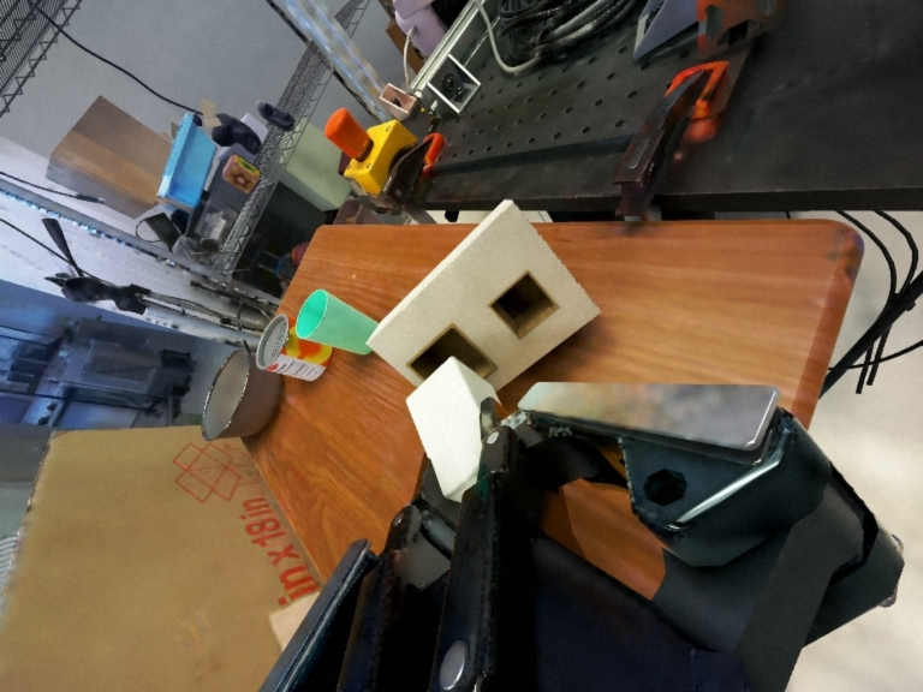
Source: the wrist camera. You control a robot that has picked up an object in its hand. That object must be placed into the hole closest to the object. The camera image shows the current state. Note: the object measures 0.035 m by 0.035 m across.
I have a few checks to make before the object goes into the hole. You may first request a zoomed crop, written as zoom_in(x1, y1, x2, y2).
zoom_in(340, 280, 560, 500)
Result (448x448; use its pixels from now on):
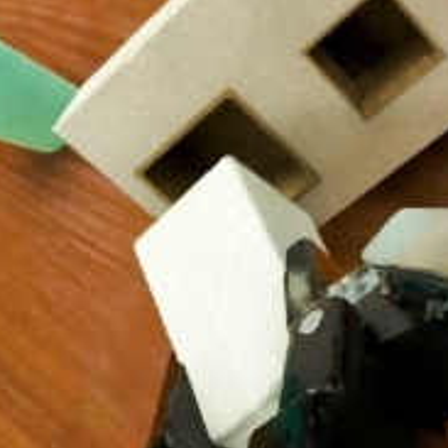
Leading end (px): (223, 227)
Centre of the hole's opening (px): (227, 176)
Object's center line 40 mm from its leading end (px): (277, 346)
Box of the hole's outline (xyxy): [140, 94, 315, 249]
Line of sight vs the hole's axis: 28.8 deg
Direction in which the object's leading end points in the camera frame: [-0.32, -0.54, 0.78]
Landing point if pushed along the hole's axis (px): (226, 189)
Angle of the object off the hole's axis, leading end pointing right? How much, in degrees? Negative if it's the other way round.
-20.2
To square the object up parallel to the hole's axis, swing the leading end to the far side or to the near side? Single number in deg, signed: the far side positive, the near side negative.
7.9
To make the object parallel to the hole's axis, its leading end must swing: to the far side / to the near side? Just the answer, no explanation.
Far side
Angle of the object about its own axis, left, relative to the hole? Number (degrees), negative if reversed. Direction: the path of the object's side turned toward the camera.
-0.6
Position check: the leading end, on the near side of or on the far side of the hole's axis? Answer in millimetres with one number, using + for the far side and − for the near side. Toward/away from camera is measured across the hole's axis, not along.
4.5
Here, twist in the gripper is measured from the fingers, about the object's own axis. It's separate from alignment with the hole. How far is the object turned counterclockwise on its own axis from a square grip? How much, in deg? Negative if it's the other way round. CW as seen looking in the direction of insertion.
0.6
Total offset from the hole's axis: 4.5 mm
